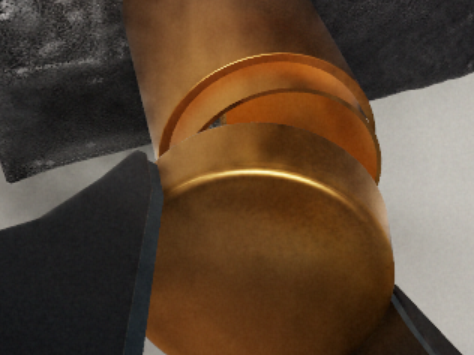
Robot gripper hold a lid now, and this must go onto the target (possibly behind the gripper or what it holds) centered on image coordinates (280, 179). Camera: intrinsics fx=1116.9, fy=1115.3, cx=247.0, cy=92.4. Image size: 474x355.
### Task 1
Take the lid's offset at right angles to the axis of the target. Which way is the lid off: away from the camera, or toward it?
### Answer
toward
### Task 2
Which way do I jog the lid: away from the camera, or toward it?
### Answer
away
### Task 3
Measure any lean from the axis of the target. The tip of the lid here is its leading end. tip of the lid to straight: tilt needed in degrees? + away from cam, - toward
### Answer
-5°
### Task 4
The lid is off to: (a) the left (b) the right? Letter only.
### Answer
a
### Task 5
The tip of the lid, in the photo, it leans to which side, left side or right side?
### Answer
right
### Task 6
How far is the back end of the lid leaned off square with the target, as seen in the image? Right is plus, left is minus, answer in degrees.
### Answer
-12°
